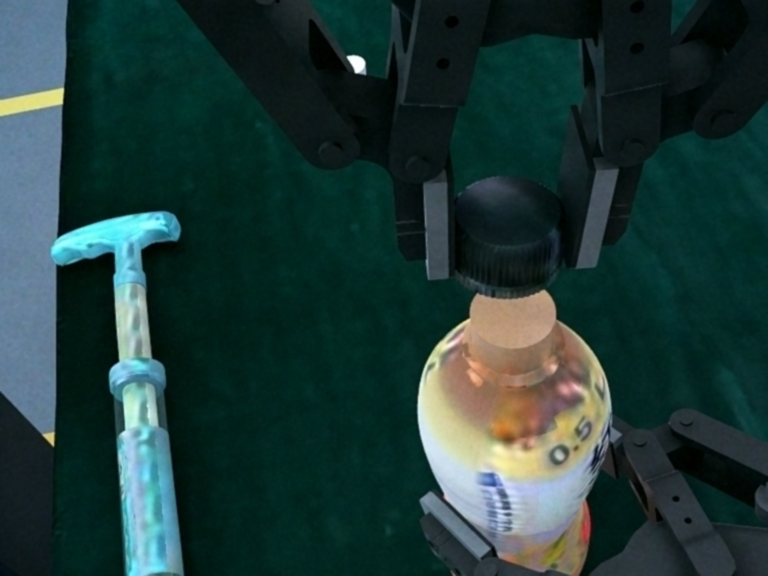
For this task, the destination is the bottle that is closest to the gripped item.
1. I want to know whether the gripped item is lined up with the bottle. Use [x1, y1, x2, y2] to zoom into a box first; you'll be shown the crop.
[390, 180, 630, 420]
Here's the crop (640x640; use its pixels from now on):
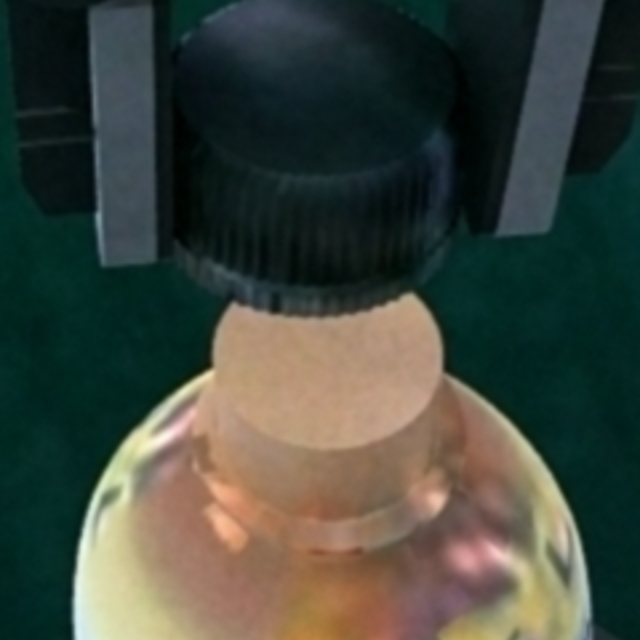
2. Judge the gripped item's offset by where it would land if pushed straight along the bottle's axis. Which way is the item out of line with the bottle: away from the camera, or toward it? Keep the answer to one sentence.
It is out of line toward the camera.
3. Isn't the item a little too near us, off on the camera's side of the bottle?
Yes
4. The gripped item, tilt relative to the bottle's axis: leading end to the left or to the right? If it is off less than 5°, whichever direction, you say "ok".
ok
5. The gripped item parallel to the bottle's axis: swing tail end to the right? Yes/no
no
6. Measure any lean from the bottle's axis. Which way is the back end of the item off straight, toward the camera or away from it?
Away from the camera, by 8°.
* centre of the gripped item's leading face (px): (306, 208)
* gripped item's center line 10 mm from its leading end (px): (310, 133)
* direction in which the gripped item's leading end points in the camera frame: [0.06, 0.69, 0.72]
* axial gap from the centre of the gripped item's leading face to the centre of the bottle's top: 27 mm
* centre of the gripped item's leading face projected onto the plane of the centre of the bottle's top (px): (309, 363)
